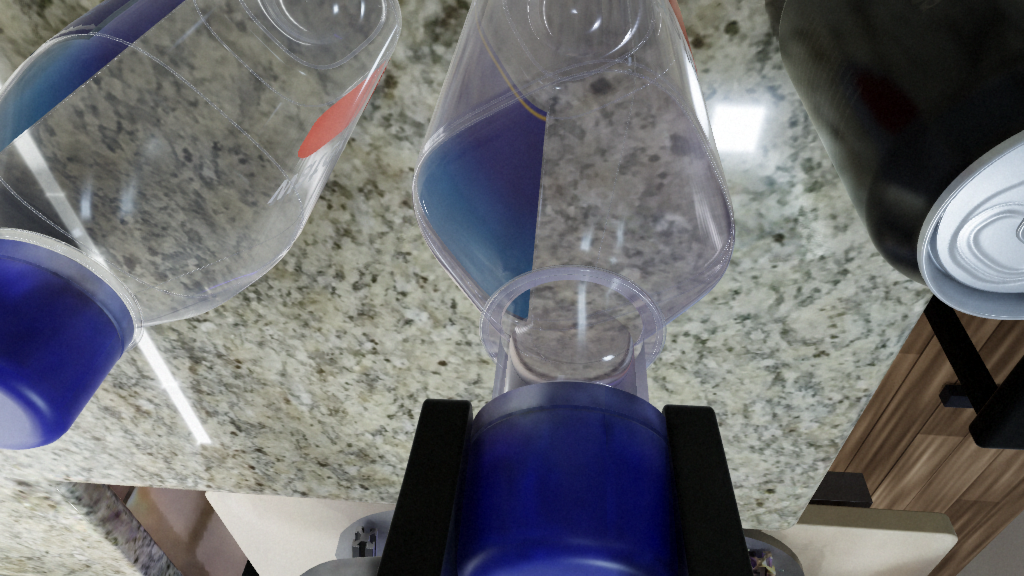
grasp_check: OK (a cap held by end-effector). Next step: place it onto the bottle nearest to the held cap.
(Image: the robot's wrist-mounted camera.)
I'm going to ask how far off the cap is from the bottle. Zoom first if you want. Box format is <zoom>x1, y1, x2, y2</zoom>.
<zoom>400, 250, 720, 570</zoom>
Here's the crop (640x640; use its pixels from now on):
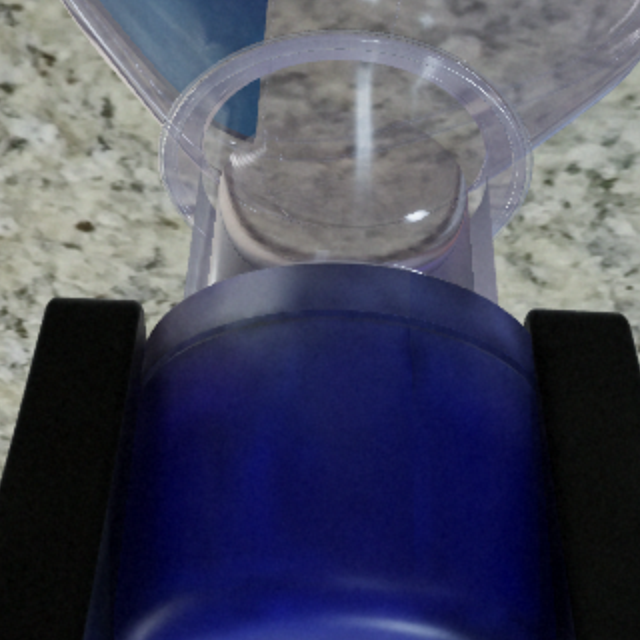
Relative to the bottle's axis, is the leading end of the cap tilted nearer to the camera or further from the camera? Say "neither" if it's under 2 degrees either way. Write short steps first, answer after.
If it were straight, the cap would be seen about 56° from end-on
It's seen about 60° from end-on
Its rear end leans 60 - 56 = 4° further from the camera, so its leading end points nearer to the camera
=> nearer
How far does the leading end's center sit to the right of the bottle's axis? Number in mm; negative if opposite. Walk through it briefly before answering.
Leading end at (341, 374), bottle at (338, 352)
Gap along the axis ≈ 2.3 mm
Pushed straight on, it lands at (341, 349)
Its miss has a component of 3.3 px to the right
Scale that way ≈ 12.82 px/mm
Offset = 3.3 / 12.82 = 0.3 mm
=> 0.3
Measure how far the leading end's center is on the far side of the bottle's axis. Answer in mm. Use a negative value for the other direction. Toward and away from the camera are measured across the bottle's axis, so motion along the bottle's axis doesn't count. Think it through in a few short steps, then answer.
Leading end at (341, 374), bottle at (338, 352)
Gap along the axis ≈ 2.3 mm
Pushed straight on, it lands at (341, 349)
Its miss has a component of 2.9 px nearer to the camera
Scale that way ≈ 7.41 px/mm
Offset = 2.9 / 7.41 = 0.4 mm
=> -0.4
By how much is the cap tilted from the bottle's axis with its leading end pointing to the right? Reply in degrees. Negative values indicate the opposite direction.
0
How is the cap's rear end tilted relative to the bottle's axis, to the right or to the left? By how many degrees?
0 degrees
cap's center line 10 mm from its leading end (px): (339, 498)
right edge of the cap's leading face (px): (543, 382)
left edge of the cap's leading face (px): (144, 367)
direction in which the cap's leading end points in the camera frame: [0.08, -0.73, 0.68]
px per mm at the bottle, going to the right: 12.8
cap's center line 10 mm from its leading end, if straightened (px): (338, 494)
